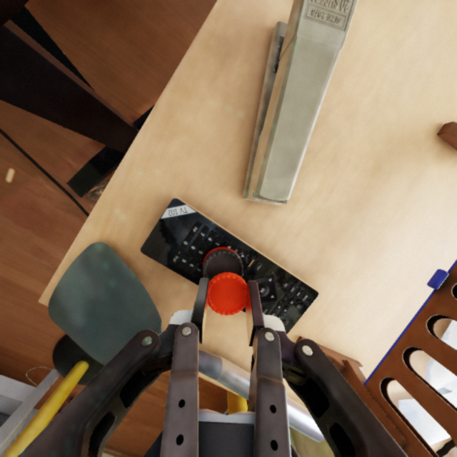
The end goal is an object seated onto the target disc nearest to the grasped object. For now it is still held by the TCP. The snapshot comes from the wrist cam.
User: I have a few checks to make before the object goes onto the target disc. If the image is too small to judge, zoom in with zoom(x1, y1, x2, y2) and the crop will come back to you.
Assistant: zoom(160, 220, 300, 360)
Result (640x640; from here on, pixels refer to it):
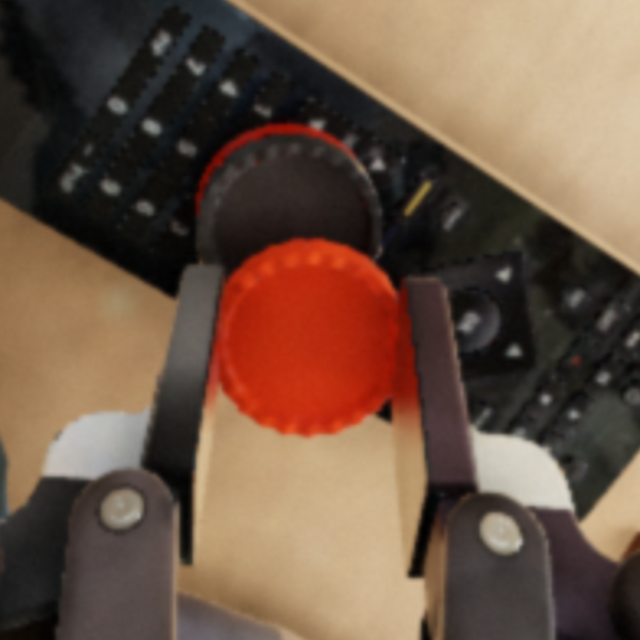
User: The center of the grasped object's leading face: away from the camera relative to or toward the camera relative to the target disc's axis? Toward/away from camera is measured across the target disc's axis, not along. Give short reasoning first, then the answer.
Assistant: Leading end at [308, 328], target disc at [290, 233]
Gap along the axis ≈ 4.9 mm
Pushed straight on, it lands at [306, 313]
Its miss has a component of 82.1 px away from the camera
Scale that way ≈ 5.19 px/mm
Offset = 82.1 / 5.19 = 15.8 mm
Final answer: away
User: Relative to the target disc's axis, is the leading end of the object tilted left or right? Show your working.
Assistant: Leading end at [308, 328]
10 mm back along its center line: [308, 358]
If it were straight, that would be at [313, 361]
The difference has a component of 4.6 px left
At about 6.2 px/mm, that's 4.6 / 6.2 = 0.7 mm
Its back end leans asin(0.7 / 10) = 4° that way, so its leading end points right
Final answer: right
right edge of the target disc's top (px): [384, 217]
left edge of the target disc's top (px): [196, 248]
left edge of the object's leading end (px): [214, 341]
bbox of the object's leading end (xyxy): [213, 237, 403, 416]
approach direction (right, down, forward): [-0.09, -0.20, 0.98]
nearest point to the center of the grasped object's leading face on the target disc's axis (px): [292, 245]
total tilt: 6°
